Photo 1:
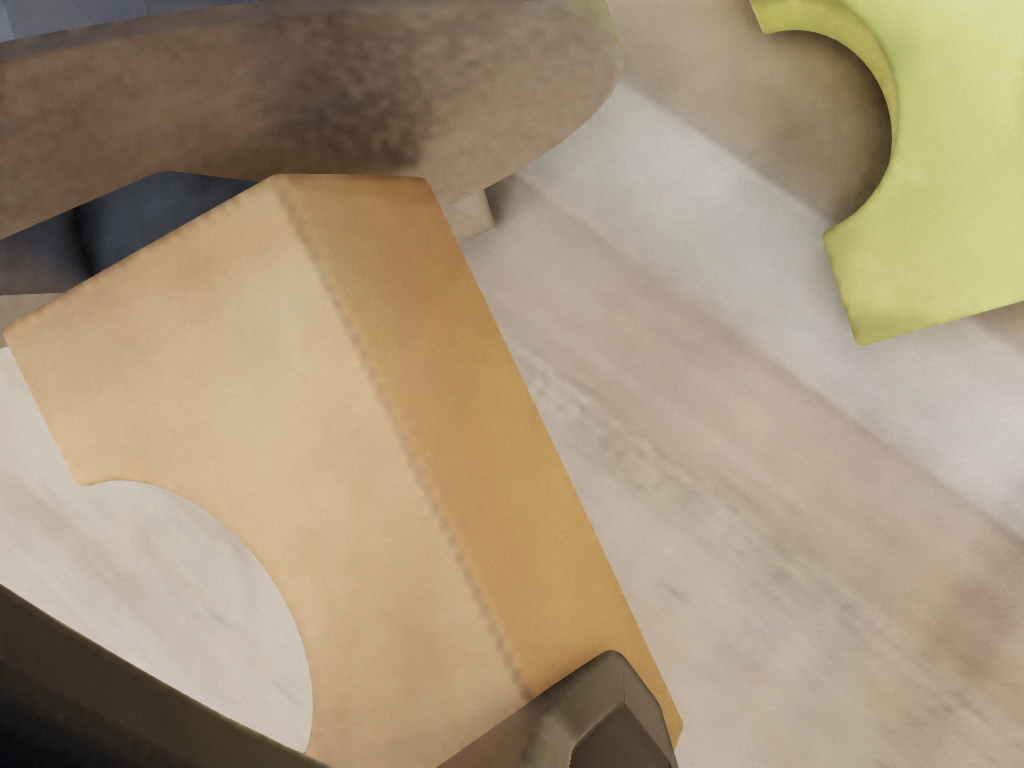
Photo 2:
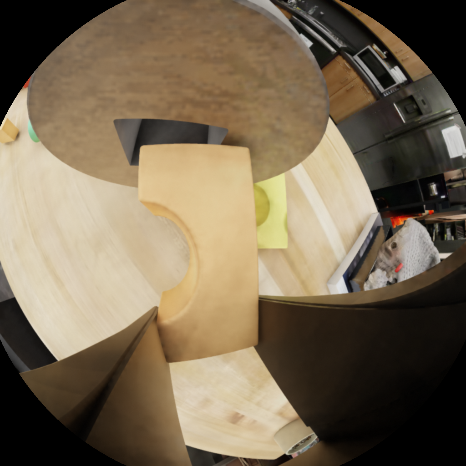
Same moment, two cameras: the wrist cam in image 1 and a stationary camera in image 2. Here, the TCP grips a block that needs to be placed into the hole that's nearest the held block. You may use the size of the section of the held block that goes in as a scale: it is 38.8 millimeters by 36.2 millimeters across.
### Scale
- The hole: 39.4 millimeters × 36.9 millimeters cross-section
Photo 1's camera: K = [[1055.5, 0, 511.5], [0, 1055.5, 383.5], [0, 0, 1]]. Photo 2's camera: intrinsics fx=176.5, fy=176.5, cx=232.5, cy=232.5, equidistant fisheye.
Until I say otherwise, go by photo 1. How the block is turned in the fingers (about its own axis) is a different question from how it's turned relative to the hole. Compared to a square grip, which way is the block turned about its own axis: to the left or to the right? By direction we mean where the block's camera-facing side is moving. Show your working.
Across its leading end, its midline runs from [105, 306] to [360, 165]
Square in the fingers, that would run from [100, 307] to [364, 165]
So it's rolled about 3° to the left
Final answer: Left
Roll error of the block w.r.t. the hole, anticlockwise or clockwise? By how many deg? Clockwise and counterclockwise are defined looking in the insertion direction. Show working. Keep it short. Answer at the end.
Across its leading end, its midline runs from [105, 306] to [360, 165]
Matched to the hole, that would run from [101, 307] to [364, 165]
So it's rolled about 2° anticlockwise
Final answer: Anticlockwise, 2°
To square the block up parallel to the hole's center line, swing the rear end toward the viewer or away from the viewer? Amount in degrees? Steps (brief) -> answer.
If it were straight, the block would be seen about 79° from end-on
It's seen about 80° from end-on
Its rear end leans 80 - 79 = 1° away from the viewer, so its leading end points toward the viewer
Final answer: Toward, 1°
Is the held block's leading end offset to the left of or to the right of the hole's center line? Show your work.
Leading end at [225, 240], hole at [123, 242]
Gap along the axis ≈ 3.3 mm
Pushed straight in, it lands at [217, 212]
Its miss has a component of 98.5 px to the right
Scale that way ≈ 9.07 px/mm
Offset = 98.5 / 9.07 = 10.9 mm
Final answer: Right
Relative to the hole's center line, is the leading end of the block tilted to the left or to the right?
Left
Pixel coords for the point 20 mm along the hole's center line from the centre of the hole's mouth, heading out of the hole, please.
[177, 409]
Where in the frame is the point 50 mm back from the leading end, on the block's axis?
[410, 631]
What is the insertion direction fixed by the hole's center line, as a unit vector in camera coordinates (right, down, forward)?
[-0.30, -0.95, -0.02]
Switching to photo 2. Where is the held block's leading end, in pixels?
[191, 161]
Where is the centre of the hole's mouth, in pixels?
[168, 148]
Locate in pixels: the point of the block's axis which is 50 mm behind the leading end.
[199, 280]
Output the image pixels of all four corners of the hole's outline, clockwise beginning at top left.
[112, 118], [229, 128], [205, 170], [129, 165]
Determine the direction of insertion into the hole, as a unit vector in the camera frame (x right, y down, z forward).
[0.00, -1.00, 0.07]
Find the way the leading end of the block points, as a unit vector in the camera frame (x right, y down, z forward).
[-0.06, -1.00, -0.03]
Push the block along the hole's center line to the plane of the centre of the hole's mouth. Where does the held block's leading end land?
[192, 154]
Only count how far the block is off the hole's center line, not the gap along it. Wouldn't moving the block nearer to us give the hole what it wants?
Yes
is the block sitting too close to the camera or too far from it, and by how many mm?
too far from the camera, 4.0 mm
